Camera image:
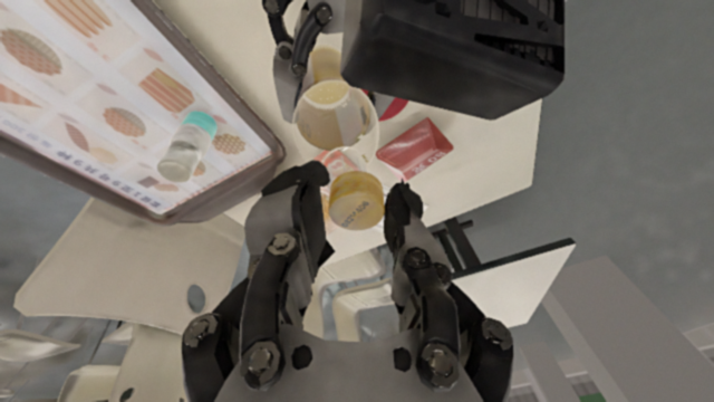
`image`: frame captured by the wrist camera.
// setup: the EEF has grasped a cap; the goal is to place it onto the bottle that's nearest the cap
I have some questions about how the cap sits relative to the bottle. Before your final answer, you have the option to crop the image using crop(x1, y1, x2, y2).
crop(290, 140, 410, 260)
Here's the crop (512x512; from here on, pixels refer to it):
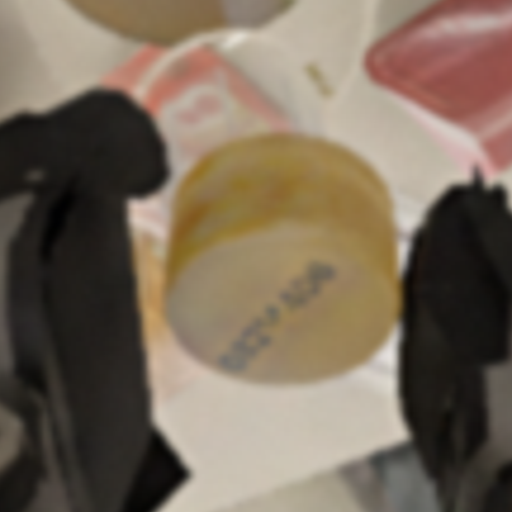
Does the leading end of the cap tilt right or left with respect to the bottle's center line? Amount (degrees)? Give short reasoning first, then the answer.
Leading end at [282, 219]
10 mm back along its center line: [282, 274]
If it were straight, that would be at [295, 275]
The difference has a component of 13.1 px left
At about 8.12 px/mm, that's 13.1 / 8.12 = 1.6 mm
Its back end leans asin(1.6 / 10) = 9° that way, so its leading end points right
Answer: 9° right
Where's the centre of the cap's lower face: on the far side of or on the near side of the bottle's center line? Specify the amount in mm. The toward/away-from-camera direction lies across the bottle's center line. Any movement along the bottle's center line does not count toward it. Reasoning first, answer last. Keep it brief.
Leading end at [282, 219], bottle at [250, 195]
Gap along the axis ≈ 4.5 mm
Pushed straight on, it lands at [277, 195]
Its miss has a component of 6.4 px to the far side
Scale that way ≈ 5.48 px/mm
Offset = 6.4 / 5.48 = 1.2 mm
Answer: 1.2 mm to the far side
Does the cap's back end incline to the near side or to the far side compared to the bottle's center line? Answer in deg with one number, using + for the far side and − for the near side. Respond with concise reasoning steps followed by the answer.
Leading end at [282, 219]
10 mm back along its center line: [282, 274]
If it were straight, that would be at [295, 275]
The difference has a component of 2.8 px to the near side
At about 5.41 px/mm, that's 2.8 / 5.41 = 0.5 mm
Its back end leans asin(0.5 / 10) = 3° that way, so its leading end points to the far side
Answer: -3
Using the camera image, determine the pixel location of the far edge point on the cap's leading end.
[297, 295]
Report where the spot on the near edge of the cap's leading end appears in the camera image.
[265, 130]
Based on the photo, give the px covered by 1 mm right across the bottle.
7.6
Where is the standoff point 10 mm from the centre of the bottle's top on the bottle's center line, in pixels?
[261, 249]
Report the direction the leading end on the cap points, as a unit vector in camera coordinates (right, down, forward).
[0.00, -0.71, 0.71]
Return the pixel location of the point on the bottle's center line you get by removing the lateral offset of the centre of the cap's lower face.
[255, 218]
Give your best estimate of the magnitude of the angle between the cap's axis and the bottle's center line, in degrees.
10
